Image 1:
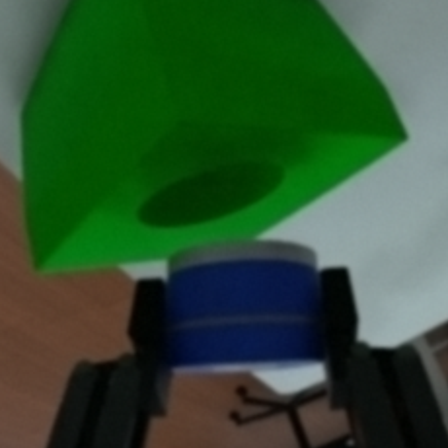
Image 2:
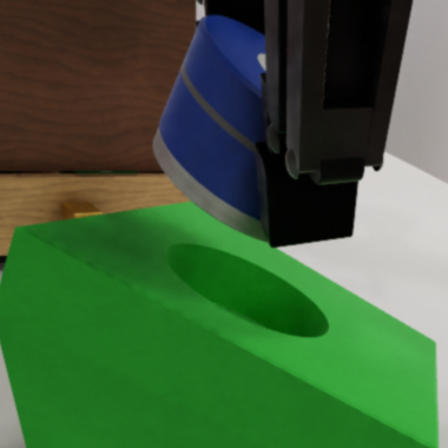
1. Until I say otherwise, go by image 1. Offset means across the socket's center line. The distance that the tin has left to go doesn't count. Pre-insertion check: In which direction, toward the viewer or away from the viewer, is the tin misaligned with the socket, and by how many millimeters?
Toward the viewer, 12.6 mm
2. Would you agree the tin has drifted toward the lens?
Yes
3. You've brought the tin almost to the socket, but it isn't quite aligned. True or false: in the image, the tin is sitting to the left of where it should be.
False
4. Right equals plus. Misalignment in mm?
2.6 mm
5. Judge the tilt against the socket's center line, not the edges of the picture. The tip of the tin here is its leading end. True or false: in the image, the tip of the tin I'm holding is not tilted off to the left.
True
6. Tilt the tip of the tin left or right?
Left
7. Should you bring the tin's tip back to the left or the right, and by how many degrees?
The left, 15°
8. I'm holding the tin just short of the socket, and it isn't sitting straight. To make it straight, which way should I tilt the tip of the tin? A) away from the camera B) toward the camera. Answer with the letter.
B
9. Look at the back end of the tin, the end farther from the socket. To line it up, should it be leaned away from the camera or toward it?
Away
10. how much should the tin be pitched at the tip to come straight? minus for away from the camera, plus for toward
+3°
